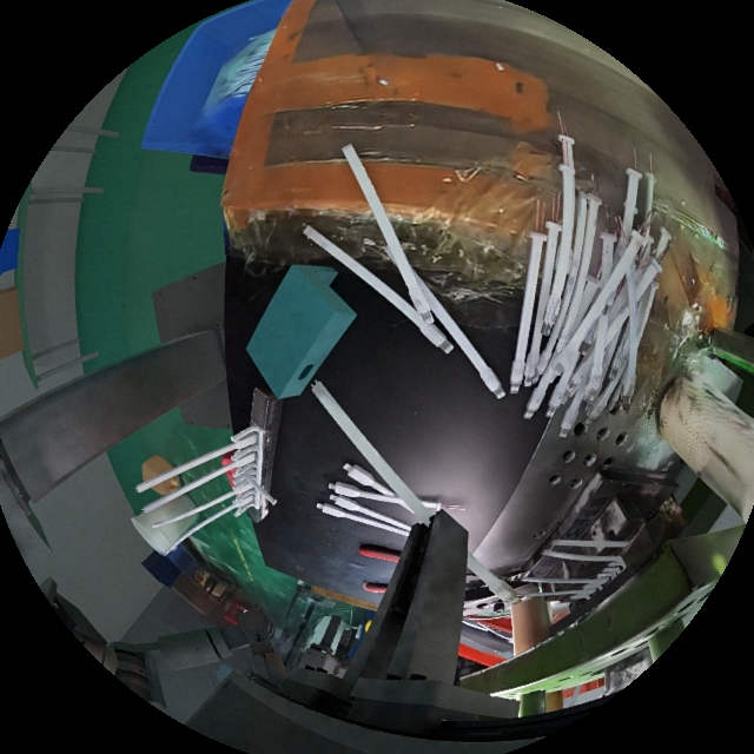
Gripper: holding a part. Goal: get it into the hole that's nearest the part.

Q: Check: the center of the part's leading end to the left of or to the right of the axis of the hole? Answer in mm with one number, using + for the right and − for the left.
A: 0
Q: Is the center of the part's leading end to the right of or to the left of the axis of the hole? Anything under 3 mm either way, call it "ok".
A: ok
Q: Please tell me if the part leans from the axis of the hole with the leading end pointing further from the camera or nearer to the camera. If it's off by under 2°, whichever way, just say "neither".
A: nearer
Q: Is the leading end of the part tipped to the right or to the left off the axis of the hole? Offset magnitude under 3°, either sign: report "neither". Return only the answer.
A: neither
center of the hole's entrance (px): (305, 372)
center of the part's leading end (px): (313, 382)
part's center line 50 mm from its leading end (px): (380, 461)
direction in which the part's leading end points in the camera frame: [-0.66, -0.73, 0.20]
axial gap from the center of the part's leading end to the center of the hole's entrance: 6 mm
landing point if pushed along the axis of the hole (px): (306, 373)
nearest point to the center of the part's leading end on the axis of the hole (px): (312, 381)
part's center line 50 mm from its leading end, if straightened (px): (378, 463)
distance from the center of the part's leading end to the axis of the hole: 2 mm
